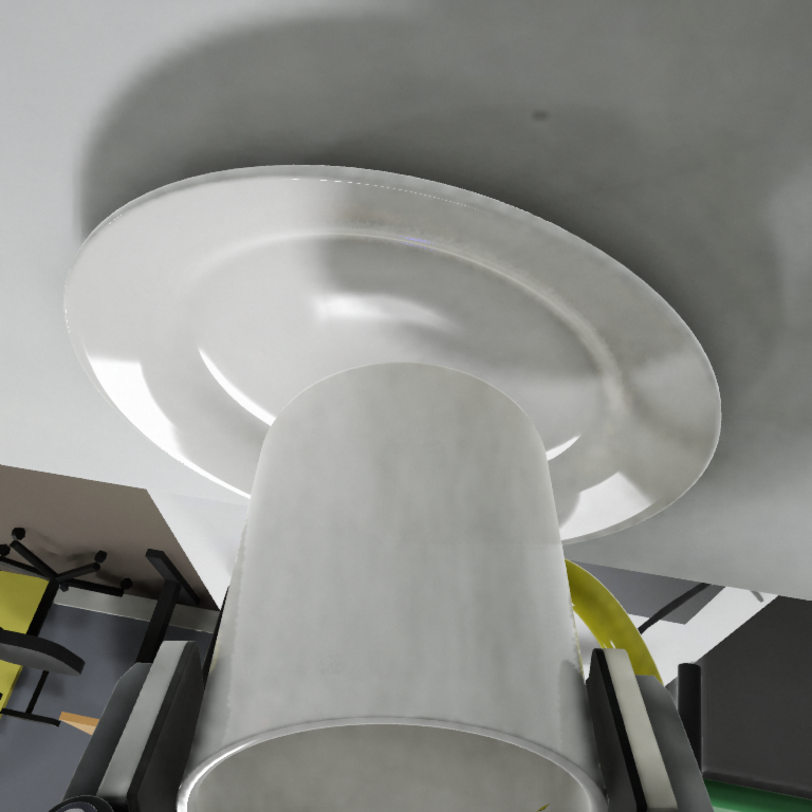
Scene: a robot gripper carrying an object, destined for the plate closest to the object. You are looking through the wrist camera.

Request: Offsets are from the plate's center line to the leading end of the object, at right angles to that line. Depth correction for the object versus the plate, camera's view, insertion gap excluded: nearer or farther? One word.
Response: farther

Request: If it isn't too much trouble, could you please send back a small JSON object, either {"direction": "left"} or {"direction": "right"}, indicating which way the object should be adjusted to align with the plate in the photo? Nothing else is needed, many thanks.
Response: {"direction": "left"}

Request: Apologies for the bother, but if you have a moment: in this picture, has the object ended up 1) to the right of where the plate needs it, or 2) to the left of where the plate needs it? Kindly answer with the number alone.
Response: 1

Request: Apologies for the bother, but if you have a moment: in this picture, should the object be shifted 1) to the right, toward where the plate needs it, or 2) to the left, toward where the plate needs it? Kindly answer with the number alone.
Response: 2

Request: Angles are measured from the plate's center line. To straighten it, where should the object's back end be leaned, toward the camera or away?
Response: It should be leaned away from the camera.

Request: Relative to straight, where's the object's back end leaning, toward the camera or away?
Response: It's leaning toward the camera.

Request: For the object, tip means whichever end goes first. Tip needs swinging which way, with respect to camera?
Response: Toward the camera.

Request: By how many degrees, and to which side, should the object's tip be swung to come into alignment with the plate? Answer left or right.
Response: 7 degrees, right

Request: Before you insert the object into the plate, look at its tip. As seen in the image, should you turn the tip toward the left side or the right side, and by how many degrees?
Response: The right side, 7 degrees
